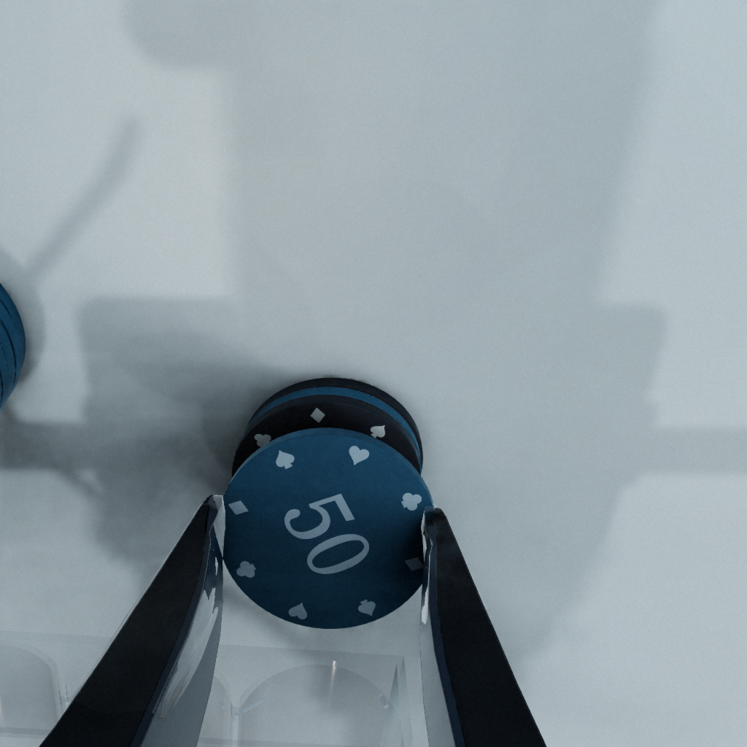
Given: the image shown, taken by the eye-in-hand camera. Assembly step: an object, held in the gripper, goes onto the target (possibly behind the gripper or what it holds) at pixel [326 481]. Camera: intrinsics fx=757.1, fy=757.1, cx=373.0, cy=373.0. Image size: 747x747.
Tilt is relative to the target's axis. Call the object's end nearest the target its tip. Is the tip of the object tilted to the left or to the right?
The tip is tilted to the right.
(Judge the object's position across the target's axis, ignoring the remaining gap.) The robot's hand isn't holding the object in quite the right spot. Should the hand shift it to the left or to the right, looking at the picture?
It should shift it to the left.
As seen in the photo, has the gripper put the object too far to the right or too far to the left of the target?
It has put it too far to the right.
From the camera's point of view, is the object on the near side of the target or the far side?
The near side.
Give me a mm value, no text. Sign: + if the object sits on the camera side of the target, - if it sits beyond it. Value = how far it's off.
5.3
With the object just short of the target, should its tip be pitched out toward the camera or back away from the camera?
Out toward the camera
